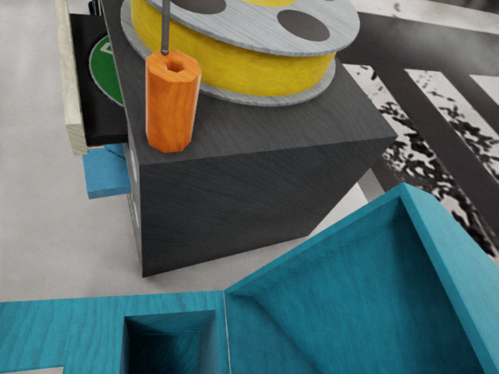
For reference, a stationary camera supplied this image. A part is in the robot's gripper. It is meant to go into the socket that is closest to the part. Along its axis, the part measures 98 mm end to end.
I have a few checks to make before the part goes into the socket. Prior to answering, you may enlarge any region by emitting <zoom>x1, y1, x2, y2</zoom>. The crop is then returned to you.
<zoom>120, 0, 220, 100</zoom>
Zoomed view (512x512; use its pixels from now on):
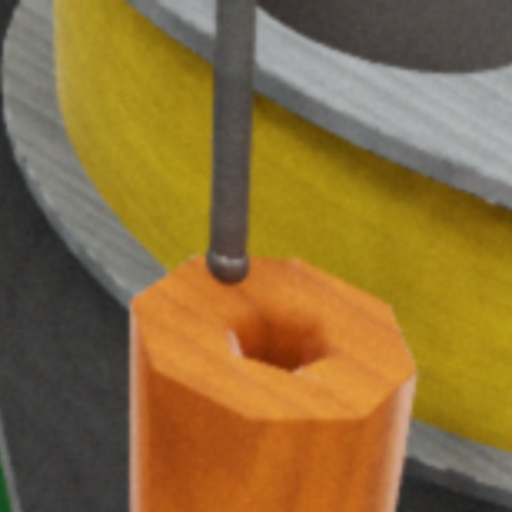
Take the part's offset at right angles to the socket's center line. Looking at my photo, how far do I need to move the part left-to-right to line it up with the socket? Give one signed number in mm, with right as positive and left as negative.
+4.2 mm
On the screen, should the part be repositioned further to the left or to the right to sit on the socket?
It should be repositioned further to the right.
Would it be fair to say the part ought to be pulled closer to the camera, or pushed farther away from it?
pulled
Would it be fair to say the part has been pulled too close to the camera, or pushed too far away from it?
pushed
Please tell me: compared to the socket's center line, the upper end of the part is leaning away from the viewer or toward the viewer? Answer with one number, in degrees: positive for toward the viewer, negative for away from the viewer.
-8.2
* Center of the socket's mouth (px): (276, 333)
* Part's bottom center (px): (227, 282)
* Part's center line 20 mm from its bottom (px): (235, 22)
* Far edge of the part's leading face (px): (228, 273)
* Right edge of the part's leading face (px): (249, 286)
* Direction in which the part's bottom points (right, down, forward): [-0.22, 0.68, 0.70]
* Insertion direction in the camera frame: [-0.26, 0.57, 0.78]
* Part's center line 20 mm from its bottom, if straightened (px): (239, 39)
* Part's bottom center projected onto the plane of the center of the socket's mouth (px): (226, 296)
